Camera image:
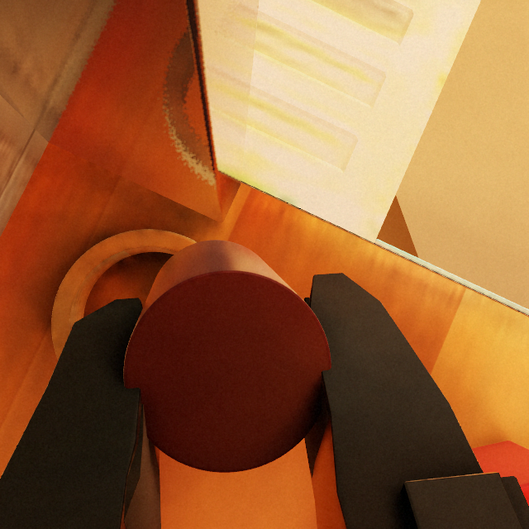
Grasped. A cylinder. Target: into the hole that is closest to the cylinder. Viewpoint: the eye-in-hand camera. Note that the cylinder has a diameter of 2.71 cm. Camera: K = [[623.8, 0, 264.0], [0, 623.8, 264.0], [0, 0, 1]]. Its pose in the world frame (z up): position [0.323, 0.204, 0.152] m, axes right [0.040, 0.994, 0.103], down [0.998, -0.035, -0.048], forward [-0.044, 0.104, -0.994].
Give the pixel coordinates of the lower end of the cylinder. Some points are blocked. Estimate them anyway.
(215, 304)
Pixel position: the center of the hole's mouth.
(148, 323)
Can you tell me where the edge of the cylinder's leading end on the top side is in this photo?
(216, 239)
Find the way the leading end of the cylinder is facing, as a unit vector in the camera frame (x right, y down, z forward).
[-0.11, -0.12, 0.99]
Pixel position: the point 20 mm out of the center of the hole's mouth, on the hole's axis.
(139, 328)
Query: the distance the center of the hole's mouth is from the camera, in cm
13.6 cm
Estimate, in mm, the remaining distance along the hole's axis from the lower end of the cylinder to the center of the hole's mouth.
Unclear from nearly end-on: about 0 to 12 mm. A side view would help.
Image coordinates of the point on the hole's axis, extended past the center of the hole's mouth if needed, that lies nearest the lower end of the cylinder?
(147, 324)
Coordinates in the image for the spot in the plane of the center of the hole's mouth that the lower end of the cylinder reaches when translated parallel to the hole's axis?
(215, 303)
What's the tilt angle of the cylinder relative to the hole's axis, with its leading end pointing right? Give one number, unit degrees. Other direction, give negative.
-0.7
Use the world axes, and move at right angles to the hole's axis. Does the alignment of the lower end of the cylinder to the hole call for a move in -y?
Yes
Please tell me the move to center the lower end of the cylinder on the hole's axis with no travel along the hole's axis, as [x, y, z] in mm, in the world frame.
[3.6, -14.3, 0.0]
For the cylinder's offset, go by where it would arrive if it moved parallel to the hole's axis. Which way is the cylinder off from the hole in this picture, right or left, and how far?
Right, 14 mm
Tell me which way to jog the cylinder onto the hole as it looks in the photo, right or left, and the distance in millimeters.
Left, 14 millimeters
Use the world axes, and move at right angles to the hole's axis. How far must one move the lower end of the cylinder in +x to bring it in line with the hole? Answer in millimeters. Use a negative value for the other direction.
4
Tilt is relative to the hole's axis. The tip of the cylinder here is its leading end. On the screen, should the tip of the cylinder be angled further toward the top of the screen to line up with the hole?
No
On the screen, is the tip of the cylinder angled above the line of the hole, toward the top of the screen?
Yes
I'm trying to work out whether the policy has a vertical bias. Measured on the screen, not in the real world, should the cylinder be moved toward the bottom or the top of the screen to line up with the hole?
Bottom
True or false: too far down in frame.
False
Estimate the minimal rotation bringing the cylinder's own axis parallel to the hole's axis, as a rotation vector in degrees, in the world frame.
[0, -9, 0]
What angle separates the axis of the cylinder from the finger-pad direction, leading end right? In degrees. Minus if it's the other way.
-0.2
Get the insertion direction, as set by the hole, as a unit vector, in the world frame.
[0.00, 0.00, -1.00]
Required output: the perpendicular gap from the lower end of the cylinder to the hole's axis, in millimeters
15 mm
